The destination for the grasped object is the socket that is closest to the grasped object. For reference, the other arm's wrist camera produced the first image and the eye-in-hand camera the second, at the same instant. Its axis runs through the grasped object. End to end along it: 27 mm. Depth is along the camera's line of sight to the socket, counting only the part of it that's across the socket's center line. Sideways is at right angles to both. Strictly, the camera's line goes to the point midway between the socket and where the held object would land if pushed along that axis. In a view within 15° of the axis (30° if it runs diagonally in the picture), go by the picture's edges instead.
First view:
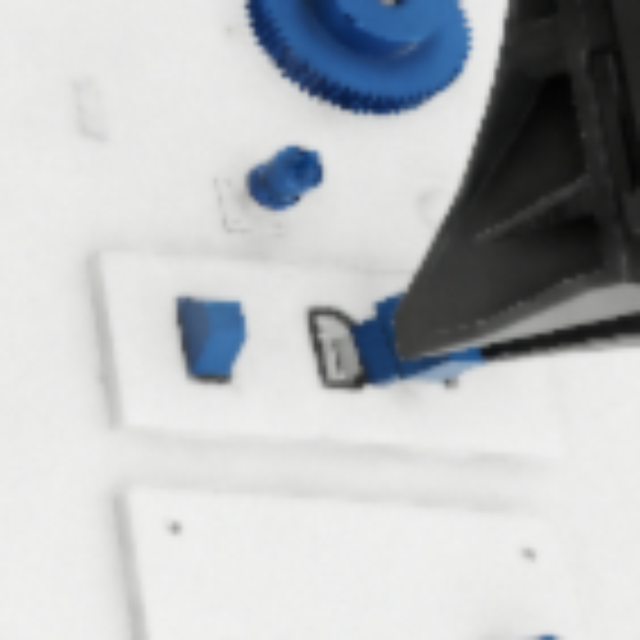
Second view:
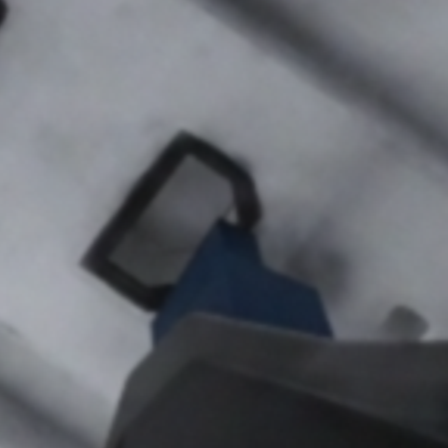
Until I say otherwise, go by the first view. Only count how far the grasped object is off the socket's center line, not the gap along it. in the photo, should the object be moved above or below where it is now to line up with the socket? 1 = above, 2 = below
1

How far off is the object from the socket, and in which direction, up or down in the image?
5.5 mm down

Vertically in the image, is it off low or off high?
Low

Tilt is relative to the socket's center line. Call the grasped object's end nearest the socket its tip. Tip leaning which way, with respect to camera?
Toward the camera.

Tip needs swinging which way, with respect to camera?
Away from the camera.

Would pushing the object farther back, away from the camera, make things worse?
Yes

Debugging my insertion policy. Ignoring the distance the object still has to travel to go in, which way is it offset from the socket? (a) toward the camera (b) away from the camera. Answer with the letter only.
b

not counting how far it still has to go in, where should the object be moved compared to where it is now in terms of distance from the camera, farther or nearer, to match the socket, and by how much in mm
nearer, 4.9 mm
